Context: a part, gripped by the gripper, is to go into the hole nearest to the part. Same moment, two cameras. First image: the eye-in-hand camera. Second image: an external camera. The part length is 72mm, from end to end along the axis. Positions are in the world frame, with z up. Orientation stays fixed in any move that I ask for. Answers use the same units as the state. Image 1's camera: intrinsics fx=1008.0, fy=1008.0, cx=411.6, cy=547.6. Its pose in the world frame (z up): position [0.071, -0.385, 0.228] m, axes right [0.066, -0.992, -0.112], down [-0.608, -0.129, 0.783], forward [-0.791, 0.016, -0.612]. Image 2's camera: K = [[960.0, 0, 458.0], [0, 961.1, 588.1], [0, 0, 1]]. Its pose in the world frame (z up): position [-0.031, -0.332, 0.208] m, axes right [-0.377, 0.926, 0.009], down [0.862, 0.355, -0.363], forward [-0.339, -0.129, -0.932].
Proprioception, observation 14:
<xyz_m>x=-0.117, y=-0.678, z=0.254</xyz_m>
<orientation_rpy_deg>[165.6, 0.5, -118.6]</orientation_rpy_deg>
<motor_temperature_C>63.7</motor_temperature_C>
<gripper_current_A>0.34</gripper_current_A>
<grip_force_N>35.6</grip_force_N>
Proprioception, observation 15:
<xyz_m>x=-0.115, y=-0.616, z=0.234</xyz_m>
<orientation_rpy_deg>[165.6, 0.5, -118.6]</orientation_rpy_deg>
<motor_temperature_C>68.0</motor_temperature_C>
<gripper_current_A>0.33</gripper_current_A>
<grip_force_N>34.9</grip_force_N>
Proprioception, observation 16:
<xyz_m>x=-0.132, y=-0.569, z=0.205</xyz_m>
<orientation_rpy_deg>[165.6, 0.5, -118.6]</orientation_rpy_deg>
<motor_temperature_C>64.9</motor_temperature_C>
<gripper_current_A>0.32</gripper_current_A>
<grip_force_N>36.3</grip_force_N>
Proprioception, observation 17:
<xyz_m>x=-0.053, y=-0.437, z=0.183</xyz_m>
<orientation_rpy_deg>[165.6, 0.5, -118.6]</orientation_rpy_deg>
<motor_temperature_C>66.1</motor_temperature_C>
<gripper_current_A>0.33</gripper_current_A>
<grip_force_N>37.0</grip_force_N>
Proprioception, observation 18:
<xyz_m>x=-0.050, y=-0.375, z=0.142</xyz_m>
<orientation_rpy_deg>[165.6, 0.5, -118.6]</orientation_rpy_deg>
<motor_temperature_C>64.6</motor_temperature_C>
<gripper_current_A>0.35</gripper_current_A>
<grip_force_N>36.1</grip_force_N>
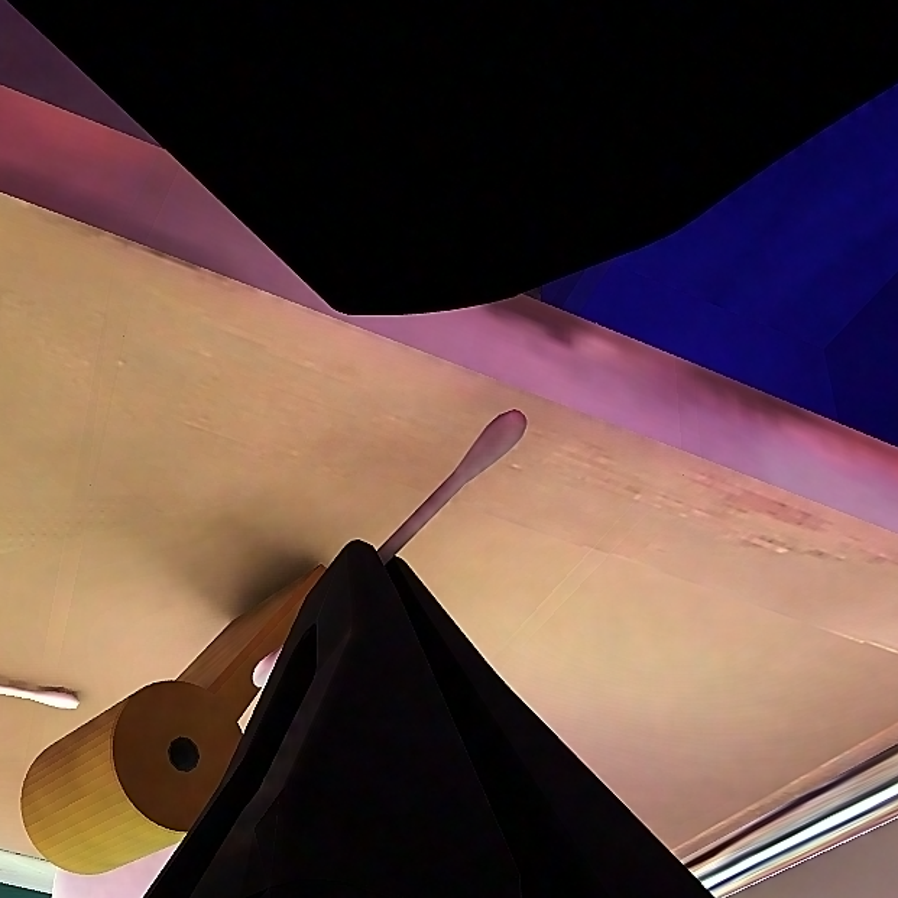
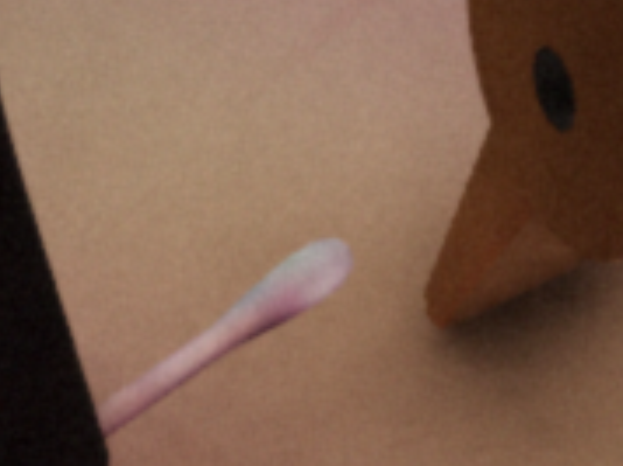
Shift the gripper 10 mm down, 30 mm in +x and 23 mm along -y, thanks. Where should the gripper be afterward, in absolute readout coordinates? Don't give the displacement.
x=-0.020, y=-0.398, z=0.132
